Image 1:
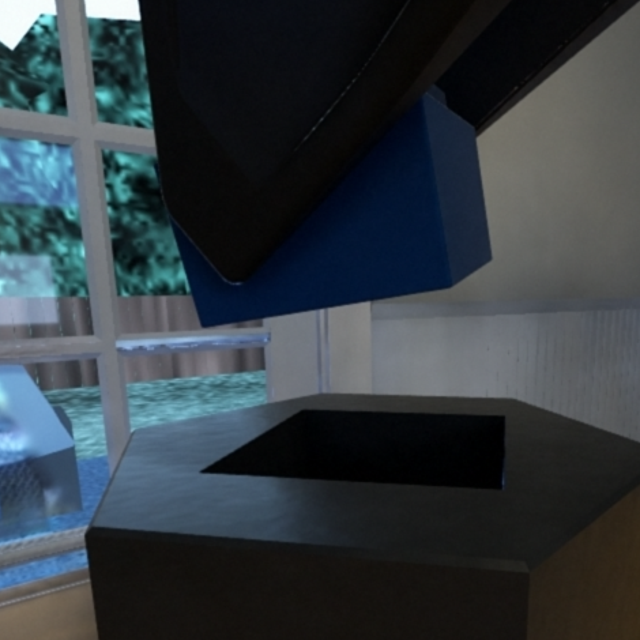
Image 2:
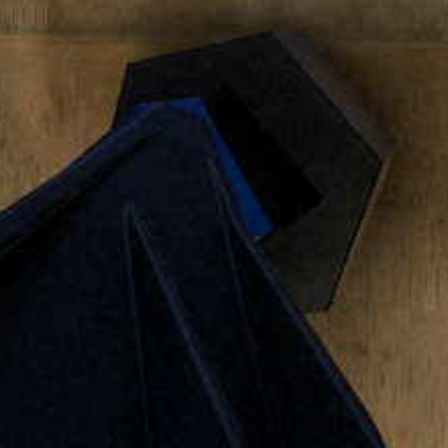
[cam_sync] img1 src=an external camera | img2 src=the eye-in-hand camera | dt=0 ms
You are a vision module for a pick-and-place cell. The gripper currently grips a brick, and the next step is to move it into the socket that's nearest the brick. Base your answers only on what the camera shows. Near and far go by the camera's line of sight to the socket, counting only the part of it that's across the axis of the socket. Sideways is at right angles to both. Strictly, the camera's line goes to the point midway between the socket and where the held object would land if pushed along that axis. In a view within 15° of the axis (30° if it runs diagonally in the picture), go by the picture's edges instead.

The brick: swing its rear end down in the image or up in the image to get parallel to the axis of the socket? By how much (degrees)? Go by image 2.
Down, 8 degrees
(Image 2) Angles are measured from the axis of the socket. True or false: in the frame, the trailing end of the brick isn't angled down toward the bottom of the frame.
True
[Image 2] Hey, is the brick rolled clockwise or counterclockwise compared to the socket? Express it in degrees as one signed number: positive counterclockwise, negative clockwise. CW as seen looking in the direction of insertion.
-7
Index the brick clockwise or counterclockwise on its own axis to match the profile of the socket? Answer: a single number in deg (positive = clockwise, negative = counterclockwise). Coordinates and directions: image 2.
-7
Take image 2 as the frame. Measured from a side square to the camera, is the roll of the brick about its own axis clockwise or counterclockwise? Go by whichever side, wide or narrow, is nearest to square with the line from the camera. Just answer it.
Counterclockwise
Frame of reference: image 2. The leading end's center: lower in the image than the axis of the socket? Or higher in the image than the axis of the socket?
Higher
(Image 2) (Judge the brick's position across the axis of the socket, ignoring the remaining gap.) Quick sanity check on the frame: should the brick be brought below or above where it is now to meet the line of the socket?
Below
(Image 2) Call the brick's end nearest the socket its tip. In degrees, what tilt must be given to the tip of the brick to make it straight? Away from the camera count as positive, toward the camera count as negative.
+8°
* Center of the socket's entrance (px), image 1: (378, 439)
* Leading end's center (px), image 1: (363, 290)
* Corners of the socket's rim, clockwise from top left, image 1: (197, 472), (303, 408), (505, 415), (505, 490)
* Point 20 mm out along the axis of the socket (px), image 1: (376, 299)
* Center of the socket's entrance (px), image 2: (222, 184)
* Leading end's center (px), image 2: (184, 196)
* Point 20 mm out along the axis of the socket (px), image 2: (189, 205)
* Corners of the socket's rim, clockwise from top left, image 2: (133, 171), (227, 82), (323, 198), (218, 280)
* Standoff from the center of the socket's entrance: 2.12 cm
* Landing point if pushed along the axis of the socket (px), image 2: (221, 174)
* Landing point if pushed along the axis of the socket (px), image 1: (366, 436)
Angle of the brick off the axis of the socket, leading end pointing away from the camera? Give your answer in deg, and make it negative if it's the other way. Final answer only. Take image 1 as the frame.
4
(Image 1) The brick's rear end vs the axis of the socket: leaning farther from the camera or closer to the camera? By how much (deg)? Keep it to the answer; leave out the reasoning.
Closer, 4 degrees
